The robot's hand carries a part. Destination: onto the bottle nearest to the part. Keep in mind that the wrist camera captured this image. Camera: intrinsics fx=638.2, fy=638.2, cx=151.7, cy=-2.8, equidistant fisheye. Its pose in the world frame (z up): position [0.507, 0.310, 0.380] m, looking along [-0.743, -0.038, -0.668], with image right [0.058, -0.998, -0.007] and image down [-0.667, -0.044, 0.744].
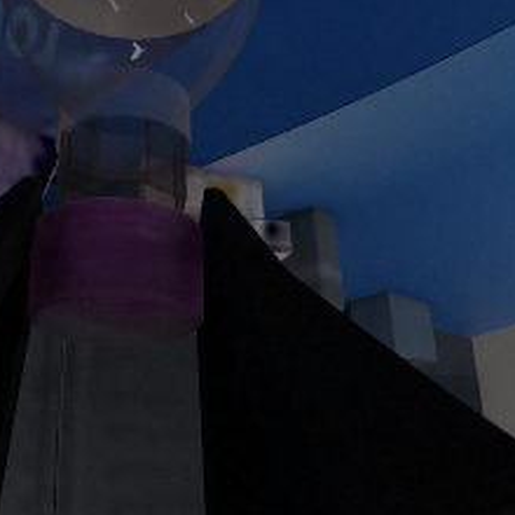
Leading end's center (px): [118, 236]
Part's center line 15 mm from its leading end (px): [115, 315]
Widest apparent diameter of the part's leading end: 170 px
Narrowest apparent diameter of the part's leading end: 71 px
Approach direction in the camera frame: [0.01, -0.74, 0.67]
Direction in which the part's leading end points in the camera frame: [0.01, -0.68, 0.73]
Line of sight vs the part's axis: 65°
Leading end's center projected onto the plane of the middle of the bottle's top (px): [119, 206]
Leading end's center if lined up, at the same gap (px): [120, 237]
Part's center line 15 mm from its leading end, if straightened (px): [115, 317]
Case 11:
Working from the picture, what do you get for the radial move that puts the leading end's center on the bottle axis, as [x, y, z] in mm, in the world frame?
[-0.3, -0.3, 0.0]
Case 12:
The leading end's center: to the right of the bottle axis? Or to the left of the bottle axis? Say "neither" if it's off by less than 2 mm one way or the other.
neither
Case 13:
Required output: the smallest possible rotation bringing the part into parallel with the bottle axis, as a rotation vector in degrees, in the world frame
[0, -5, 0]
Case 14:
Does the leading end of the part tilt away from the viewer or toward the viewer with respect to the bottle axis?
Away
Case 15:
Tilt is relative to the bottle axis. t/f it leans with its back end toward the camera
true
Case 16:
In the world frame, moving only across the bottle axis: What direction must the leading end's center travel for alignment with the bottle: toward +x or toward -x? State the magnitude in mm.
0 mm
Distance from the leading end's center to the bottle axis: 0 mm
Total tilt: 5°
